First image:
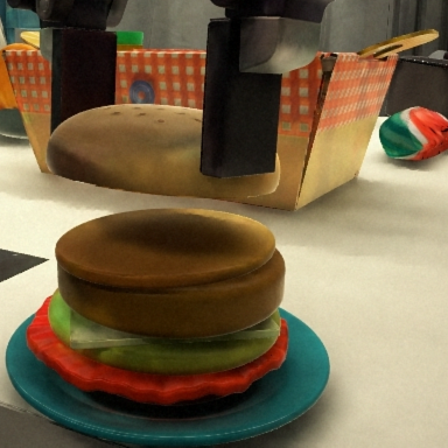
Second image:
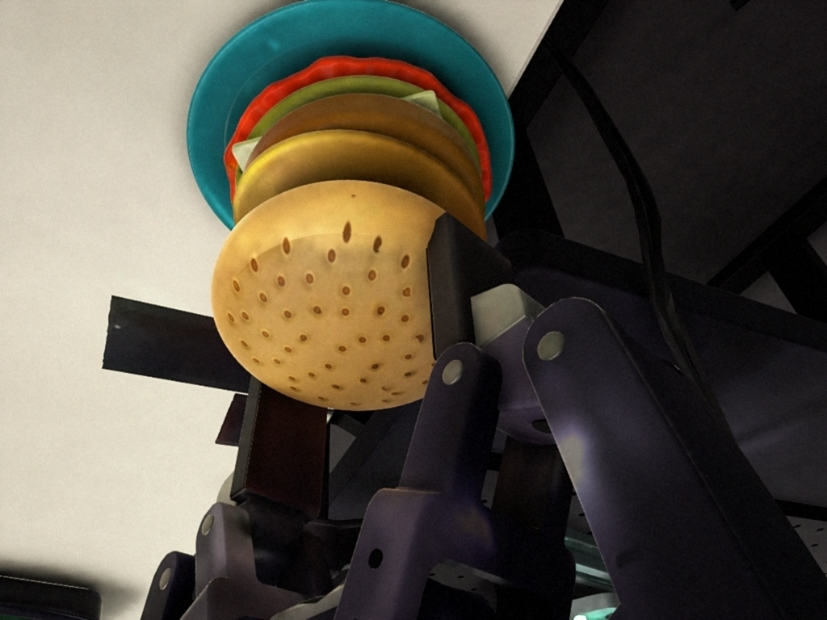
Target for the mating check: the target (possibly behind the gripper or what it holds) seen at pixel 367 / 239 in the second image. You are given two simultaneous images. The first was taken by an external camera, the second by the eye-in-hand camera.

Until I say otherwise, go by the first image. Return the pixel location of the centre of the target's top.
(170, 235)
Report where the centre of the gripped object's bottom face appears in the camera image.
(161, 178)
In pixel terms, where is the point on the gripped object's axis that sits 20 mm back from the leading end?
(167, 111)
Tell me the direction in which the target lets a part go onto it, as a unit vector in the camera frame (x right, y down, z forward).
[-0.01, 0.98, 0.19]
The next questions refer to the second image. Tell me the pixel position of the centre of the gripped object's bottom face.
(355, 292)
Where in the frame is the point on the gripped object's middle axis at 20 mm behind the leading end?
(349, 350)
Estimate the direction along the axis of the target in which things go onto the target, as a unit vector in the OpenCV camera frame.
[-0.07, -0.74, 0.67]
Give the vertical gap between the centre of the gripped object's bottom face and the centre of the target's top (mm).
16 mm
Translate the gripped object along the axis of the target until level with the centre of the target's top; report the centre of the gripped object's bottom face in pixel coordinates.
(355, 249)
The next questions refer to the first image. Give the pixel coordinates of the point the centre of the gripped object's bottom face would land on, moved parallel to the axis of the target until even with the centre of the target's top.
(160, 231)
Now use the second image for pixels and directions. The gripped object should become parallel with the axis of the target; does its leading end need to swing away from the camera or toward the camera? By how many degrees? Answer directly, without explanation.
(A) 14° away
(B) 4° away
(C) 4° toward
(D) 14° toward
C
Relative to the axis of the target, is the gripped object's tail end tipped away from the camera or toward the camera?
Toward
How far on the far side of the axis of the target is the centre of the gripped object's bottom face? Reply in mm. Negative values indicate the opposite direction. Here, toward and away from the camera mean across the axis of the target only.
3
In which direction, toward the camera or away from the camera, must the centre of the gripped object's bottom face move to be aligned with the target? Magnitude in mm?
Toward, 3 mm
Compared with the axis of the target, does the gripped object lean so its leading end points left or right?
Right
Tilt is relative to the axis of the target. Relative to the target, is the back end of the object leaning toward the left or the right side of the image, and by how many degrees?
Toward the left side, 5 degrees
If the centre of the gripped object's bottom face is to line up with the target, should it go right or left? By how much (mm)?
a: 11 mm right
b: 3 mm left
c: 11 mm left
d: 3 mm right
d
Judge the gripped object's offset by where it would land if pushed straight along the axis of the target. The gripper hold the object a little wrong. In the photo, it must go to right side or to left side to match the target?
Right side
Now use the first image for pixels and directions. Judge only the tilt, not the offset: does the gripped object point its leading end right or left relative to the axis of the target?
Left
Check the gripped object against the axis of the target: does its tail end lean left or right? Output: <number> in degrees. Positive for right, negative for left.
5
